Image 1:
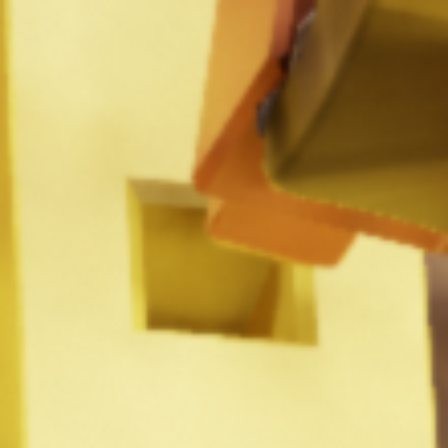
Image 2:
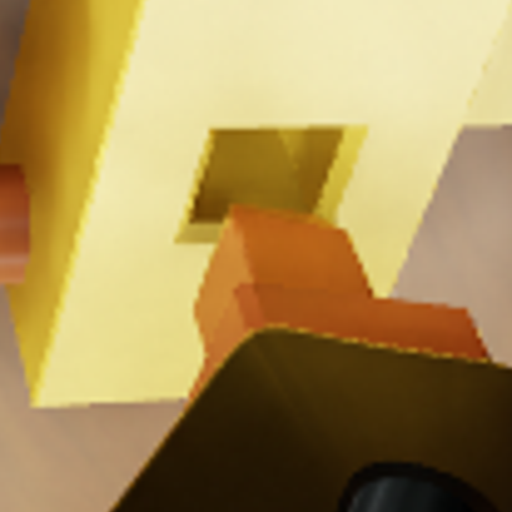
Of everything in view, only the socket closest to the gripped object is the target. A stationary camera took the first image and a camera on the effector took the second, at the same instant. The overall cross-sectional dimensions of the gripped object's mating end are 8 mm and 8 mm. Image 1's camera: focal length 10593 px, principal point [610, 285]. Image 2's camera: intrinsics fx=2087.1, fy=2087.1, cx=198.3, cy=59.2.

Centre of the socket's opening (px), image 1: [221, 262]
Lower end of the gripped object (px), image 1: [266, 213]
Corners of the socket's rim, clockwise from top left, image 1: [135, 186], [300, 200], [308, 339], [142, 325]
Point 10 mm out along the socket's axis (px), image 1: [259, 162]
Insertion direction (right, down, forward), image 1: [-0.24, 0.56, 0.79]
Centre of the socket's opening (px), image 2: [270, 185]
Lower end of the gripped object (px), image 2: [259, 241]
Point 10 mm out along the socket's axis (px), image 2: [313, 304]
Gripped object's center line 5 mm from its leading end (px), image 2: [278, 293]
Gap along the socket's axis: 4.1 mm
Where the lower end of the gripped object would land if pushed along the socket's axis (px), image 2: [242, 194]
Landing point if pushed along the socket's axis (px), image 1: [250, 254]
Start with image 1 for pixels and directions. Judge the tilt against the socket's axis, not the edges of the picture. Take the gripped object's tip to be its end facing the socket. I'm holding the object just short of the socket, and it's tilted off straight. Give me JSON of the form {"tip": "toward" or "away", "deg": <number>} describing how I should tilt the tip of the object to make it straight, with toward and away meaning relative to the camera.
{"tip": "toward", "deg": 7}
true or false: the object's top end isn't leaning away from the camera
true
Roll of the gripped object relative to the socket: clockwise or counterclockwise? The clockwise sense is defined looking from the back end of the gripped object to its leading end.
Clockwise
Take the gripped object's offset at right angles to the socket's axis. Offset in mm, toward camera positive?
-1.3 mm
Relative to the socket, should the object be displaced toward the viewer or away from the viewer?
Toward the viewer
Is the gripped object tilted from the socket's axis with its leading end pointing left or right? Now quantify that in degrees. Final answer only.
Left, 6 deg
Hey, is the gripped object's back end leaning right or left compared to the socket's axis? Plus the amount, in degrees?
Right, 6 deg
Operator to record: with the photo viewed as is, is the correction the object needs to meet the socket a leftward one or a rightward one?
Leftward
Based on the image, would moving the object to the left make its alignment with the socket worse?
No
